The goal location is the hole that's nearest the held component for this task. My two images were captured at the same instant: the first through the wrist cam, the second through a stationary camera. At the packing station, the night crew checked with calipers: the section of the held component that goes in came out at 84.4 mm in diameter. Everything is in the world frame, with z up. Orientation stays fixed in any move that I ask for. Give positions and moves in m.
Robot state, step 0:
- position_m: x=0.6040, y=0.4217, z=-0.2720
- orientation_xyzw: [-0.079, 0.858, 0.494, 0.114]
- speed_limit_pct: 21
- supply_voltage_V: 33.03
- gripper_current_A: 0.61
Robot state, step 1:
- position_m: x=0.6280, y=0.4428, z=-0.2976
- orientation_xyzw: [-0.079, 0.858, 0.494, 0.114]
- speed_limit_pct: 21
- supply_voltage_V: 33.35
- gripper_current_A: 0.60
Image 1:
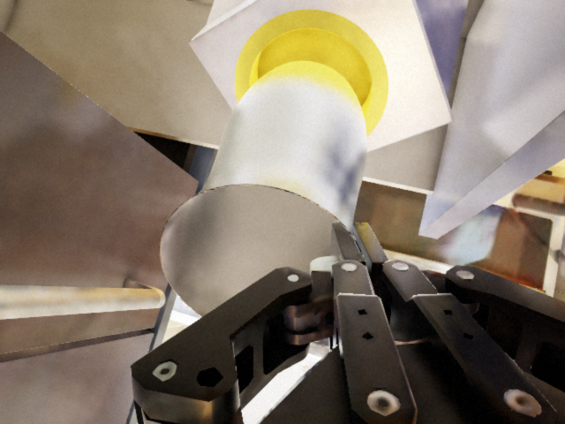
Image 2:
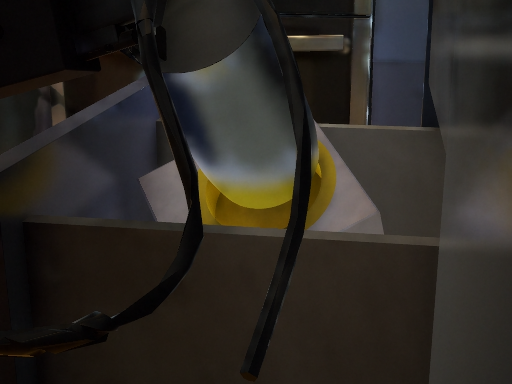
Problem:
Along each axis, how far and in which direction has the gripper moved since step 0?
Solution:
x=0.0240, y=0.0211, z=-0.0256

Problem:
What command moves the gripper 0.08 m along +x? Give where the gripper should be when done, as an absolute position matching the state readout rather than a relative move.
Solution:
x=0.7080, y=0.4428, z=-0.2976
